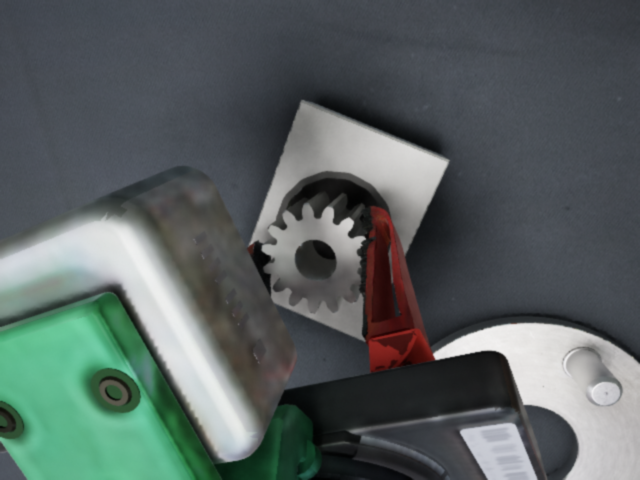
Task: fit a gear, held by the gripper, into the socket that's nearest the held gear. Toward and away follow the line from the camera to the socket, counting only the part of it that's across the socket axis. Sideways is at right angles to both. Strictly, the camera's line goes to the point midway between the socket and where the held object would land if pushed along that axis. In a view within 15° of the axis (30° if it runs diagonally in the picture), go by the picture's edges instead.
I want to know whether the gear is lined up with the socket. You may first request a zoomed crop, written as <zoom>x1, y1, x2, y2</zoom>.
<zoom>170, 120, 420, 370</zoom>
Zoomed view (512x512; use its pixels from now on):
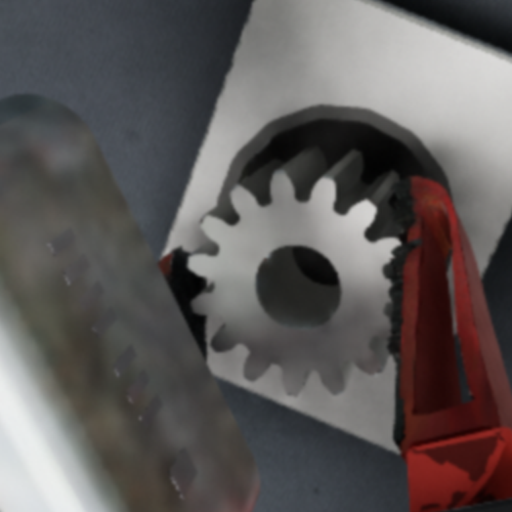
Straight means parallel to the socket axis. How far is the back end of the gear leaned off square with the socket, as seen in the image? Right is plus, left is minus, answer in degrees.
-5°
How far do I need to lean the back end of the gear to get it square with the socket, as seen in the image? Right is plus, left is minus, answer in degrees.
5°
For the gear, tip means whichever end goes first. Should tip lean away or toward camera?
away
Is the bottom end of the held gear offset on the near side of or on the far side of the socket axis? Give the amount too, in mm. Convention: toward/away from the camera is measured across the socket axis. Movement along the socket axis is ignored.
far side, 3.7 mm
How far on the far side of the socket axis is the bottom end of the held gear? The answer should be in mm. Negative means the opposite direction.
3.7
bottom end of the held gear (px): (329, 249)
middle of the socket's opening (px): (334, 225)
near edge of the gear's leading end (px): (373, 156)
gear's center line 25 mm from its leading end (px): (298, 287)
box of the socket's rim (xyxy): [230, 118, 442, 326]
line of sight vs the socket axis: 15°
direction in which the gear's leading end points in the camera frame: [0.24, -0.27, 0.93]
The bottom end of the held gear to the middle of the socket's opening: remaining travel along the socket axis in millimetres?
Unclear when looking along the axis: about 0 to 20 mm. A look from the side would help.
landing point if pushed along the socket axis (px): (331, 243)
